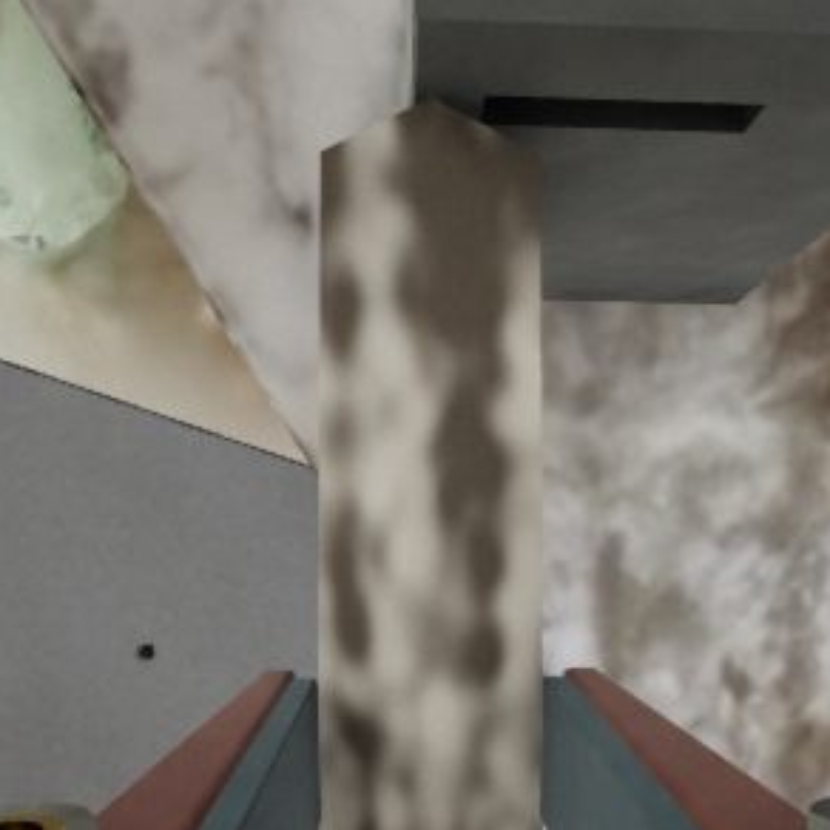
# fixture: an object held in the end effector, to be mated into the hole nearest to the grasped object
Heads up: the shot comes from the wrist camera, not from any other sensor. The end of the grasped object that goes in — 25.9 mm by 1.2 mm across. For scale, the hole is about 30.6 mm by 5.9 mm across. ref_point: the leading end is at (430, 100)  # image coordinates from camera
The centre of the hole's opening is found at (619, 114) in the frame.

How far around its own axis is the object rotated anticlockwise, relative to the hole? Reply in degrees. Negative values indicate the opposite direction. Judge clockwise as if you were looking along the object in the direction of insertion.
+1

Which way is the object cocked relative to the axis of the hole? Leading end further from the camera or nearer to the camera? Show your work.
If it were straight, the object would be seen about 64° from end-on
It's seen about 69° from end-on
Its tail end leans 69 - 64 = 5° further from the camera, so its leading end points nearer to the camera
Final answer: nearer

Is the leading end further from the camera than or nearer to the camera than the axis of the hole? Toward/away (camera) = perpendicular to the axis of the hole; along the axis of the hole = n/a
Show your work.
Leading end at (430, 100), hole at (619, 114)
Gap along the axis ≈ 0.2 mm
Pushed straight in, it lands at (430, 98)
Its miss has a component of 24.1 px nearer to the camera
Scale that way ≈ 5.03 px/mm
Offset = 24.1 / 5.03 = 4.8 mm
Final answer: nearer
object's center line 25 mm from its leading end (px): (430, 355)
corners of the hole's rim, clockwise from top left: (485, 95), (766, 104), (743, 133), (479, 124)
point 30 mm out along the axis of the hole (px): (603, 404)
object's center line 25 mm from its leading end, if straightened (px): (427, 351)
